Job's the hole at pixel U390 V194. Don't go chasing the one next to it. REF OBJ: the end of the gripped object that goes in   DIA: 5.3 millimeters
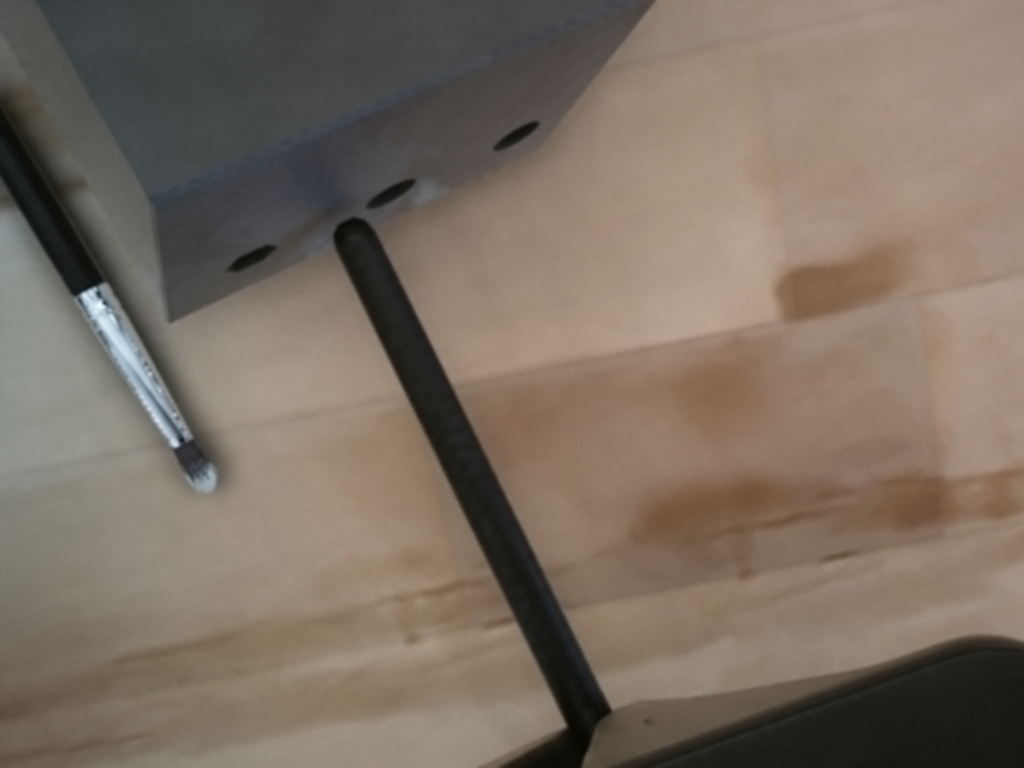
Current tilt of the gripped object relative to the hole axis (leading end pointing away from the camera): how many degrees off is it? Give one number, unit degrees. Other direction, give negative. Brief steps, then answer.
If it were straight, the gripped object would be seen about 77° from end-on
It's seen about 91° from end-on
Its rear end leans 91 - 77 = 14° away from the camera, so its leading end points towards the camera
=> -14
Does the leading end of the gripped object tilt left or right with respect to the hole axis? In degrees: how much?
right, 4 degrees
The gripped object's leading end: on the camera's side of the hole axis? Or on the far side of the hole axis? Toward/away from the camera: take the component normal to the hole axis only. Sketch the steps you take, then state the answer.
Leading end at (345, 220), hole at (390, 194)
Gap along the axis ≈ 1.6 mm
Pushed straight in, it lands at (338, 207)
Its miss has a component of 14.1 px towards the camera
Scale that way ≈ 2.18 px/mm
Offset = 14.1 / 2.18 = 6.5 mm
=> camera's side
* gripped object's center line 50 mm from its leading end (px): (533, 599)
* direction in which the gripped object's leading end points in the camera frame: [-0.41, -0.88, -0.24]
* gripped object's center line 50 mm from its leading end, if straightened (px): (573, 620)
